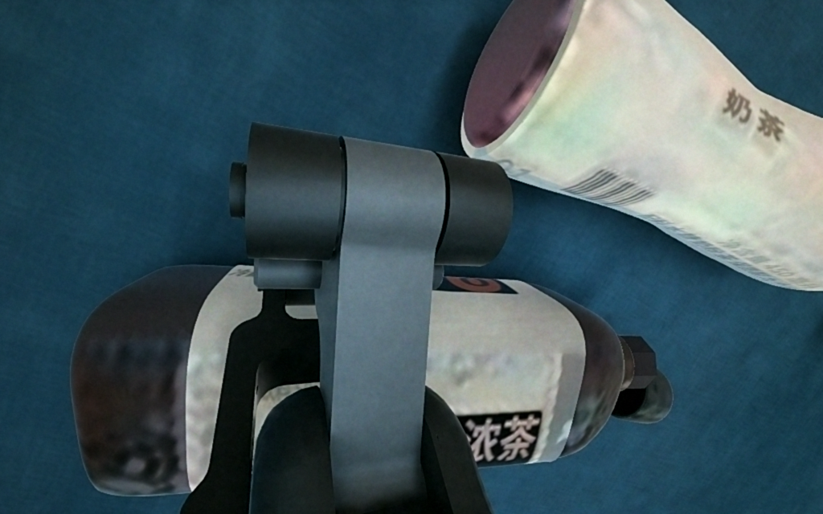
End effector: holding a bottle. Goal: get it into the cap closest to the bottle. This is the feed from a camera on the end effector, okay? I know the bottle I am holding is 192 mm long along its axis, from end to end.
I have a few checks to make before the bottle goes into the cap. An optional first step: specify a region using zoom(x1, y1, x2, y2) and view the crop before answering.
zoom(440, 194, 760, 514)
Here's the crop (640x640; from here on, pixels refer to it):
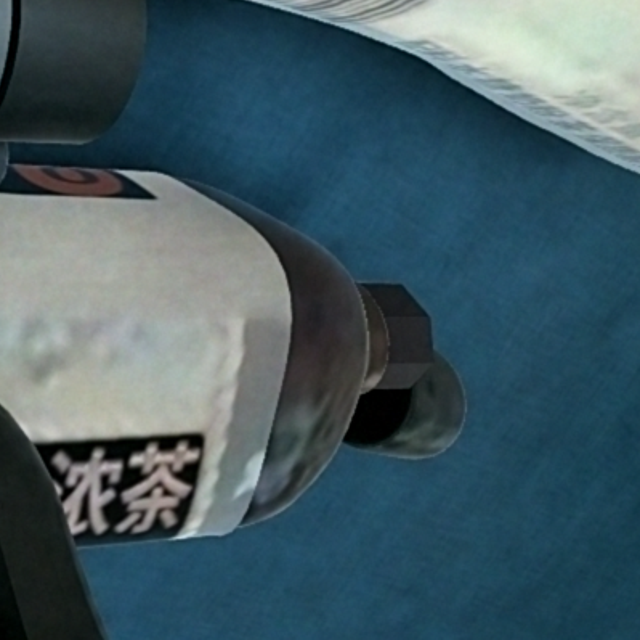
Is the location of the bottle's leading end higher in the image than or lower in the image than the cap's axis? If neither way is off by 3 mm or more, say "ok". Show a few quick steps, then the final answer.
Leading end at (387, 332), cap at (357, 383)
Gap along the axis ≈ 4.6 mm
Pushed straight in, it lands at (402, 336)
Its miss has a component of 57.5 px up in the image
Scale that way ≈ 4.51 px/mm
Offset = 57.5 / 4.51 = 12.7 mm
Final answer: higher
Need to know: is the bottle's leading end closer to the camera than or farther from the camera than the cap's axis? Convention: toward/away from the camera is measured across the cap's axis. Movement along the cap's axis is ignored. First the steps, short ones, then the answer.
Leading end at (387, 332), cap at (357, 383)
Gap along the axis ≈ 4.6 mm
Pushed straight in, it lands at (402, 336)
Its miss has a component of 36.3 px closer to the camera
Scale that way ≈ 4.29 px/mm
Offset = 36.3 / 4.29 = 8.5 mm
Final answer: closer
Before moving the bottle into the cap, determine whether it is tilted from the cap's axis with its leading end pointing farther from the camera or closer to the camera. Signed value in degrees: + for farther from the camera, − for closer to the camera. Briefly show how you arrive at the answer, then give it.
If it were straight, the bottle would be seen about 37° from end-on
It's seen about 44° from end-on
Its back end leans 44 - 37 = 7° farther from the camera, so its leading end points closer to the camera
Final answer: -7
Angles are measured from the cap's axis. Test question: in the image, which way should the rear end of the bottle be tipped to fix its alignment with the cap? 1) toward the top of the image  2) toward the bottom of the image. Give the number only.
1
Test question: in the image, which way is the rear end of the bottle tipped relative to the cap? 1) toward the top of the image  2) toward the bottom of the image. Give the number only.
2
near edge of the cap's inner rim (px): (409, 400)
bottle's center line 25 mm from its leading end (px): (290, 333)
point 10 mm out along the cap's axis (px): (325, 375)
